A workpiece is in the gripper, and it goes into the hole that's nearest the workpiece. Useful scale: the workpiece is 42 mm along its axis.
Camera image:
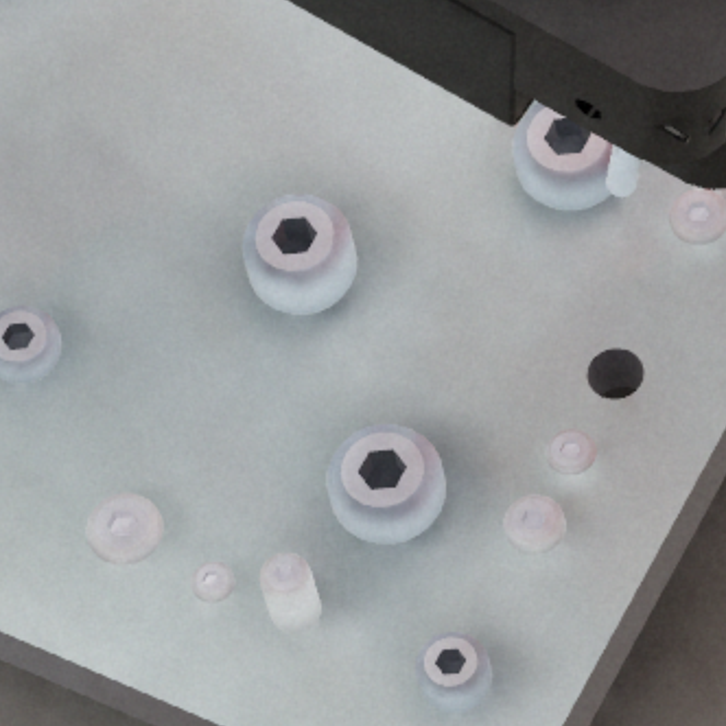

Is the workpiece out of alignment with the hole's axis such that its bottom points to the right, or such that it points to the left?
Left

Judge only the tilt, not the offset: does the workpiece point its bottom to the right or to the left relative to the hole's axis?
Left

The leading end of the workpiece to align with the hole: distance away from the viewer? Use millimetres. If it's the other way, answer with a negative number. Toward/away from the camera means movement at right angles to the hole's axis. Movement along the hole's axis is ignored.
-10

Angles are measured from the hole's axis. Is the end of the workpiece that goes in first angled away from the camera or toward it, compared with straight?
away

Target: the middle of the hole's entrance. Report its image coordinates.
[615, 373]

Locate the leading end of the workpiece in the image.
[621, 185]

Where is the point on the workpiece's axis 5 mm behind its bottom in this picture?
[624, 166]

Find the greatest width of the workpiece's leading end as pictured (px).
32 px

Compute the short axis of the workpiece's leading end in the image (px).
29 px

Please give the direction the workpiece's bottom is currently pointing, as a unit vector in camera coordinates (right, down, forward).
[-0.02, 0.33, 0.94]

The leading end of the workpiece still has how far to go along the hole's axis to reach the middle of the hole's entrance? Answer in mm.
23 mm

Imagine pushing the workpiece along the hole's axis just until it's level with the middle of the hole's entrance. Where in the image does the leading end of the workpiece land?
[638, 289]
